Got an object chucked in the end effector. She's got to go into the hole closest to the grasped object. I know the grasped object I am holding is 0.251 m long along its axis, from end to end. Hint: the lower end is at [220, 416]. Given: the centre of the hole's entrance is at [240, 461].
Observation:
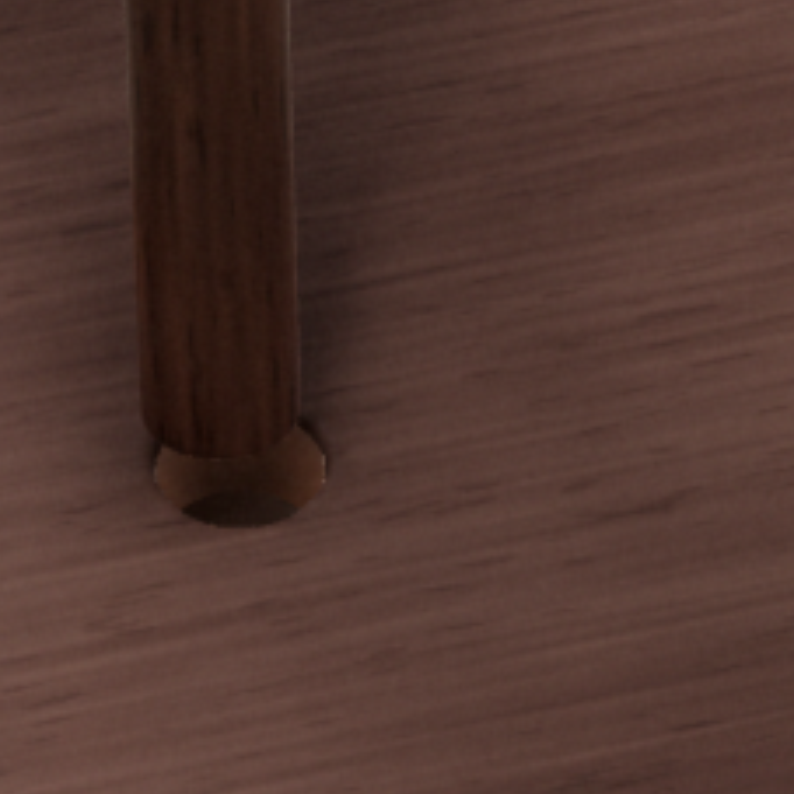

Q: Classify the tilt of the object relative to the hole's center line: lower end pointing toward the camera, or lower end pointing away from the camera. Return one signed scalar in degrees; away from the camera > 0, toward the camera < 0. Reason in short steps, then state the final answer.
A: If it were straight, the object would be seen about 44° from end-on
It's seen about 54° from end-on
Its rear end leans 54 - 44 = 10° away from the camera, so its lower end points toward the camera
So: -10

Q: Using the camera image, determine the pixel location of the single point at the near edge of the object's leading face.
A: [220, 464]

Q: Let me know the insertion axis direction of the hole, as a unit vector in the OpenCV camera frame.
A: [-0.02, 0.65, 0.76]

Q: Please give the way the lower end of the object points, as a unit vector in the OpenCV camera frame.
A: [0.01, 0.77, 0.64]

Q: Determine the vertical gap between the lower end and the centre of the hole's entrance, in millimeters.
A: 3.9 mm

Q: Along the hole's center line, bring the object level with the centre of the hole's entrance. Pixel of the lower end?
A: [221, 452]
